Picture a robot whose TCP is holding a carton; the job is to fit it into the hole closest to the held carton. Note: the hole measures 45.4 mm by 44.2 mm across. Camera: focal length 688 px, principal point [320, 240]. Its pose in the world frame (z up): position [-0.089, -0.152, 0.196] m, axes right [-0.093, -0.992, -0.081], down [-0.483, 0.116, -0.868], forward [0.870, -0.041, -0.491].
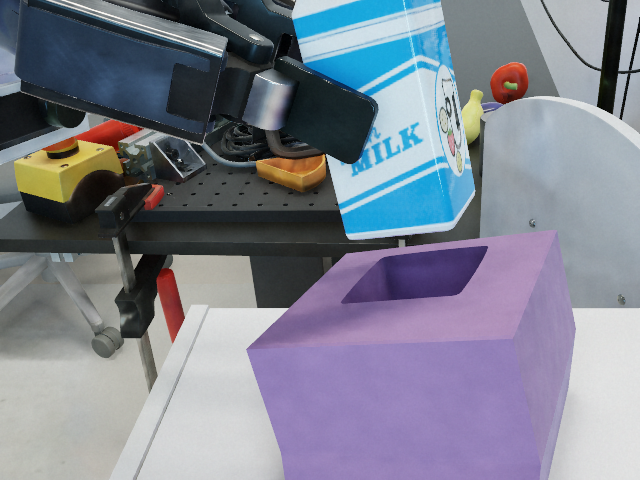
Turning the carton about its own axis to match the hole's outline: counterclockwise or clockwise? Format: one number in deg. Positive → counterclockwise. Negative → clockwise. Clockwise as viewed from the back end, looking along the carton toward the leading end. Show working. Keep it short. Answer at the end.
Across its leading end, its midline runs from [364, 223] to [466, 212]
Matched to the hole, that would run from [365, 222] to [465, 213]
So it's rolled about 2° counterclockwise
=> -2
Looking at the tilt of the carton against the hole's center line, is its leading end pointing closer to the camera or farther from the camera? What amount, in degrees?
1° farther
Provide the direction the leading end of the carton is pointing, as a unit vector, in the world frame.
[-0.22, -0.14, -0.97]
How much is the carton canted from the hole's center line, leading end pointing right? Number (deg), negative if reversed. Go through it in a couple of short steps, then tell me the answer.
Leading end at [413, 218]
50 mm back along its center line: [383, 79]
If it were straight, that would be at [379, 80]
The difference has a component of 4.7 px right
At about 2.98 px/mm, that's 4.7 / 2.98 = 1.6 mm
Its back end leans asin(1.6 / 50) = 2° that way, so its leading end points left
=> -2
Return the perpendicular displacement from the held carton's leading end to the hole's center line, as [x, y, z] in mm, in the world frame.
[-4.1, 4.4, 0.2]
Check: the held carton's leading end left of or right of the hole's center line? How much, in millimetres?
3.9 mm right
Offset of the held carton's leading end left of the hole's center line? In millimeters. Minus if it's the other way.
-3.9
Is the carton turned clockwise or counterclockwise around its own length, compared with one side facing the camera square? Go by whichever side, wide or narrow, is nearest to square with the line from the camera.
clockwise
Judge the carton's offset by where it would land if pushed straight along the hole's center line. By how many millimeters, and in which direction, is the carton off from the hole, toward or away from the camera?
4.6 mm away from the camera
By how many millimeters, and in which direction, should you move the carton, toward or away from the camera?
4.6 mm toward the camera
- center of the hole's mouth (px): [416, 273]
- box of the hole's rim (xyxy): [336, 244, 492, 304]
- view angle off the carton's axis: 73°
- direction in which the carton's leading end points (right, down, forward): [0.24, 0.93, 0.29]
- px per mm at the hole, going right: 2.8
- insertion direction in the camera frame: [0.27, 0.93, 0.26]
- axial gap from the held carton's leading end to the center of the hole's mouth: 19.1 mm
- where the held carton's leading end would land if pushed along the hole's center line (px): [426, 266]
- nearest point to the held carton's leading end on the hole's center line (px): [404, 224]
